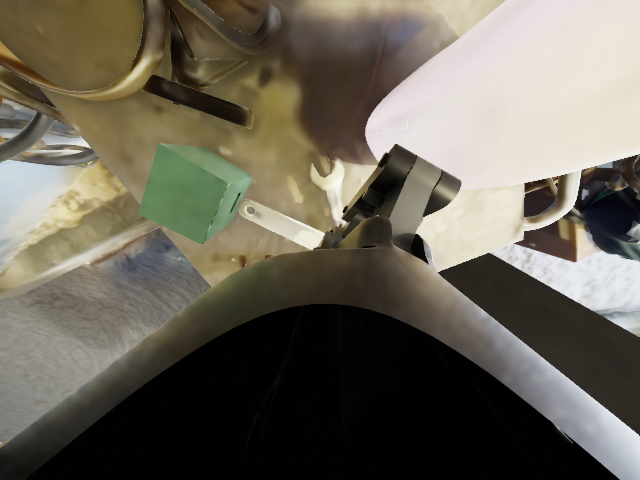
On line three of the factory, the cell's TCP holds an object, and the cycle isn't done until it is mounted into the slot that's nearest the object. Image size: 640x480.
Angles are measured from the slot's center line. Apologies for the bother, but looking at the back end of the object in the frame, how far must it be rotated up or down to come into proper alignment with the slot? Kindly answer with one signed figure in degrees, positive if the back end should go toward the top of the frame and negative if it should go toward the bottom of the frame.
-4°
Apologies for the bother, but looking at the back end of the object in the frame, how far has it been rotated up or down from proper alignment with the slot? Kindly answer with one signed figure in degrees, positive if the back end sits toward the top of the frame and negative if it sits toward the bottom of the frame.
+4°
